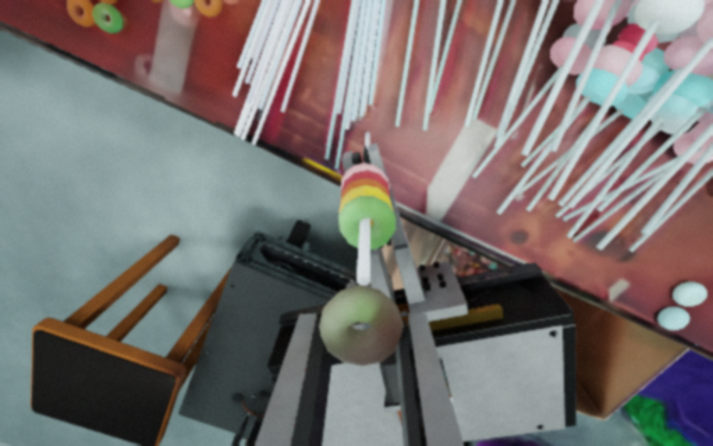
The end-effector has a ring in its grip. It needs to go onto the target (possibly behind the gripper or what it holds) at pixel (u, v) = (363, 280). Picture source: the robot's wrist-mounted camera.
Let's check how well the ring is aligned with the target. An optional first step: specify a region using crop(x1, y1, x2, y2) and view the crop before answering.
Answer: crop(290, 240, 430, 380)
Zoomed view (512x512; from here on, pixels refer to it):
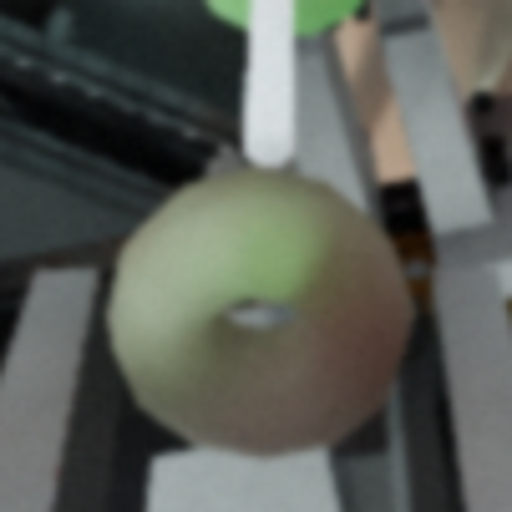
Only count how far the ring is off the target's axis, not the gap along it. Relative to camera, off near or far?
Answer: Far
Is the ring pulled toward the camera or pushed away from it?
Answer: pushed
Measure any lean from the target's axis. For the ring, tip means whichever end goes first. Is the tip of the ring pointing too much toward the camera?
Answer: No
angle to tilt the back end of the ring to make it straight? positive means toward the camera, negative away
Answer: -4°
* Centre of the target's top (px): (267, 150)
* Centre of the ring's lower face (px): (262, 273)
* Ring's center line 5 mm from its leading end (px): (259, 326)
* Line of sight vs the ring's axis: 37°
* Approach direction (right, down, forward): [0.05, -0.43, 0.90]
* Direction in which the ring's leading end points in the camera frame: [0.05, -0.36, 0.93]
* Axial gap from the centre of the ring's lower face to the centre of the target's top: 2.3 mm
